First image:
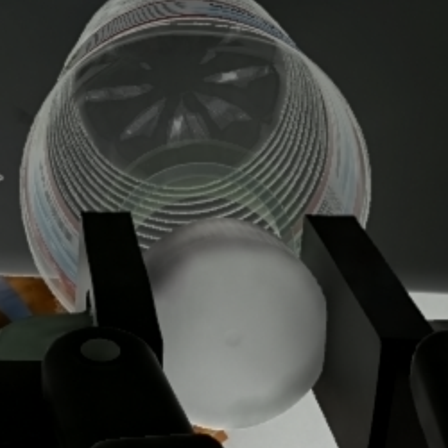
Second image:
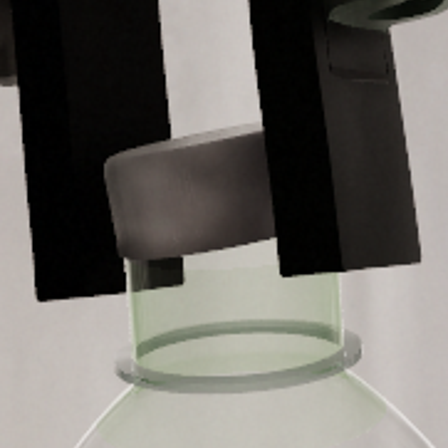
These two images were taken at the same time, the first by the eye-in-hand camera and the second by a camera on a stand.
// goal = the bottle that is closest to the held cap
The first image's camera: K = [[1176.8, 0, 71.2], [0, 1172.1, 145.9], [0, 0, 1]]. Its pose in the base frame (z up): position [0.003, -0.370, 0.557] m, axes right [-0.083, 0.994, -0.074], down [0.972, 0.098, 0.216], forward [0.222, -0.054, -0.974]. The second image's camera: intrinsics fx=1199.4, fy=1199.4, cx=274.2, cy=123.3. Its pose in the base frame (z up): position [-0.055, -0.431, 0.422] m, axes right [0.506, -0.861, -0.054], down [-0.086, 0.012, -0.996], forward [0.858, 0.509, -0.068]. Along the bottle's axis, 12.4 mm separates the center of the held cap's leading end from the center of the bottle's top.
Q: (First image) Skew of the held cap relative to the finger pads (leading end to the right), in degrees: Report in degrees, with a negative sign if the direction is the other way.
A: 0
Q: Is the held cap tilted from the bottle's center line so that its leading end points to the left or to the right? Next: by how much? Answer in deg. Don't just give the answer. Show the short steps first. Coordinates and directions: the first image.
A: Leading end at (217, 312)
10 mm back along its center line: (231, 335)
If it were straight, that would be at (220, 338)
The difference has a component of 10.7 px to the right
At about 7.66 px/mm, that's 10.7 / 7.66 = 1.4 mm
Its rear end leans asin(1.4 / 10) = 8° that way, so its leading end points to the left
Answer: 8 degrees left
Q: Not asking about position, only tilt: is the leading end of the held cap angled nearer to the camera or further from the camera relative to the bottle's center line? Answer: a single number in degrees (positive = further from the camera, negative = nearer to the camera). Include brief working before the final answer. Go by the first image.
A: Leading end at (217, 312)
10 mm back along its center line: (231, 335)
If it were straight, that would be at (220, 338)
The difference has a component of 2.0 px nearer to the camera
At about 7.14 px/mm, that's 2.0 / 7.14 = 0.3 mm
Its rear end leans asin(0.3 / 10) = 2° that way, so its leading end points further from the camera
Answer: 2
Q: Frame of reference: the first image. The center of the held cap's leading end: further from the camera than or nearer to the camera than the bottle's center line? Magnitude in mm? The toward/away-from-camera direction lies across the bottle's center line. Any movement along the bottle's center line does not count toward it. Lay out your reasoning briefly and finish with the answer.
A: The first image: leading end at (217, 312), bottle at (201, 255)
The second image: leading end at (234, 230), bottle at (238, 345)
Let g be the gap along the axis, d the offset away from the first image's camera, and s the offset to the right in the first image
s ≈ 1.3 mm
In the first image it looks 8.1 mm out along the axis: 0.31 g + 0.95 d - 0.01 s = 8.1
In the second image it looks 13.2 mm out along the axis: 0.97 g + 0.23 d + 0.09 s = 13.2
Solving: g = 12.4 mm, d = 4.5 mm
Answer: 4.5 mm further
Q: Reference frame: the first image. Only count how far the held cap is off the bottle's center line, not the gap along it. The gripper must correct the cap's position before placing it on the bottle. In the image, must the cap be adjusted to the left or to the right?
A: To the left
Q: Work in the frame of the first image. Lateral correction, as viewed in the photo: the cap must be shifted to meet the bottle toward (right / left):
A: Left
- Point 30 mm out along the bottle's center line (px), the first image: (209, 328)
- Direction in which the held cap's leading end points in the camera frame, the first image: [-0.06, -0.17, 0.98]
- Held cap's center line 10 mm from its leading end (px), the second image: (217, 145)
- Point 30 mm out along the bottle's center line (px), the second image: (222, 79)
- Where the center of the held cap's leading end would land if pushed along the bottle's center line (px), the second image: (240, 335)
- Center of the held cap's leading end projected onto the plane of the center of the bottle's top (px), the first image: (213, 283)
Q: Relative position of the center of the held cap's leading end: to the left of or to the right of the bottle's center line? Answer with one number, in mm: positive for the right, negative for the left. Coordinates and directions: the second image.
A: 0.3
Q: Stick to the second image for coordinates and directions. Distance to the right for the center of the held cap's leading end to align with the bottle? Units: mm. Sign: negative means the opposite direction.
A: -0.3
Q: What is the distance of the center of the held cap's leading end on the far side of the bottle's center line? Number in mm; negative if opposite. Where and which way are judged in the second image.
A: 4.8
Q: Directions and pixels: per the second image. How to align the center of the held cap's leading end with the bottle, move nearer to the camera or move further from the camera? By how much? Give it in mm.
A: 4.8 mm nearer
